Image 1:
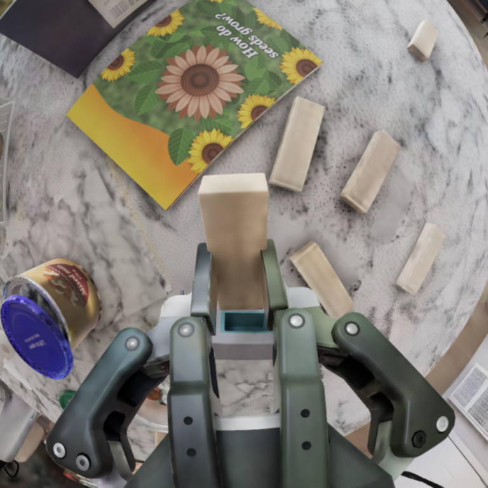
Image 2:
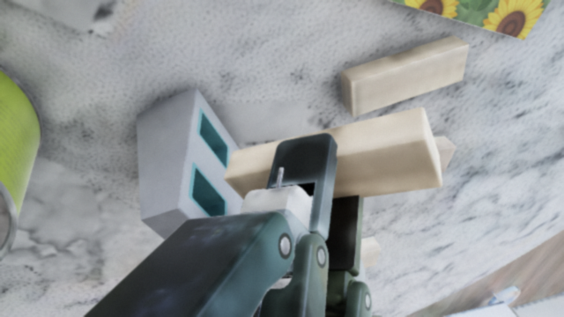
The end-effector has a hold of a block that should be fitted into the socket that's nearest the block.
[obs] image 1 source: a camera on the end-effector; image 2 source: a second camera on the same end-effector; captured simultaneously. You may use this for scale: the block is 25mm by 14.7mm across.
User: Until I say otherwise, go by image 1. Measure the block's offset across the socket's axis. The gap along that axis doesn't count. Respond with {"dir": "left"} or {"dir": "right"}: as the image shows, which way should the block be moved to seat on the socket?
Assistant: {"dir": "right"}

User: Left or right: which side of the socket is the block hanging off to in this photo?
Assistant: left

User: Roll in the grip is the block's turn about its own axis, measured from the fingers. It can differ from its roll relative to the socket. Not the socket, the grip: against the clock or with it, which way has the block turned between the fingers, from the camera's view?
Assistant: with

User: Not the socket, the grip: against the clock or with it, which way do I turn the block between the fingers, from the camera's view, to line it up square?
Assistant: against

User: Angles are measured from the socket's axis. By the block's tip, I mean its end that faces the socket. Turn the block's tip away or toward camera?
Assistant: toward

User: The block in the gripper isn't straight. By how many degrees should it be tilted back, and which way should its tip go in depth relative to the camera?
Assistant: 16°, tip toward the camera

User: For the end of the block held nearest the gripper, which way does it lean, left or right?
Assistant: left

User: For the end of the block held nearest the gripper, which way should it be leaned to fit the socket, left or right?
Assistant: right

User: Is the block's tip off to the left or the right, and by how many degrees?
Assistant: The right, 5°
